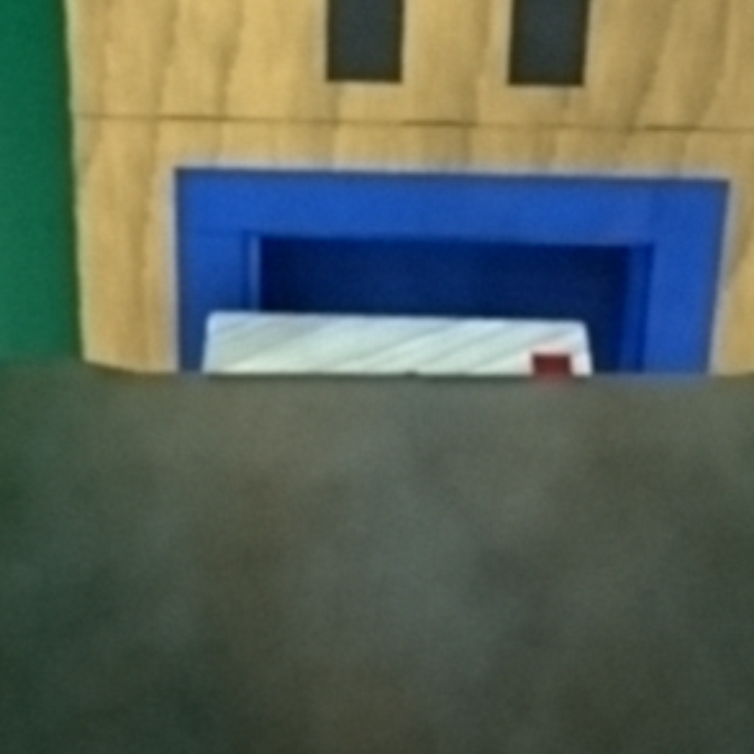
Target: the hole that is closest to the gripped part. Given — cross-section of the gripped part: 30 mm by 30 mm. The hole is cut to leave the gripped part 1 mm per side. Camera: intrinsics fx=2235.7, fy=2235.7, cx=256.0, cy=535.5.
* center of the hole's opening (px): [439, 417]
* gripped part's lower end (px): [389, 468]
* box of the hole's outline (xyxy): [246, 236, 649, 584]
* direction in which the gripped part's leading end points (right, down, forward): [0.05, -0.60, 0.80]
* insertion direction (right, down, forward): [0.06, -0.52, 0.85]
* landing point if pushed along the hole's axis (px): [389, 453]
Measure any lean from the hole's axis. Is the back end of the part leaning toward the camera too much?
No
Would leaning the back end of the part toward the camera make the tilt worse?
No
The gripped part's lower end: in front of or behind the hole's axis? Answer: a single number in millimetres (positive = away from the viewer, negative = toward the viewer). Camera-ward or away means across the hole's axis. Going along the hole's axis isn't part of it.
3.5
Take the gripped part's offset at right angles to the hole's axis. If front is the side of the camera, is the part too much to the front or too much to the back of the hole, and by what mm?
Too much to the back, 3.5 mm.
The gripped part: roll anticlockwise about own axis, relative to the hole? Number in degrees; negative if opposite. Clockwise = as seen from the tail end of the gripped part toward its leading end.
-1
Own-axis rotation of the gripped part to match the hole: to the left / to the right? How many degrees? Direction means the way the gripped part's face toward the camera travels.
left, 1°
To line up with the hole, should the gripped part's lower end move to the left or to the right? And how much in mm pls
right, 4.2 mm
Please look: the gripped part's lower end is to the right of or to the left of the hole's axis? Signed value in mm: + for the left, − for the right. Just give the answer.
4.2
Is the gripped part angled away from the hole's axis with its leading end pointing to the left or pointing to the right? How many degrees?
left, 1°
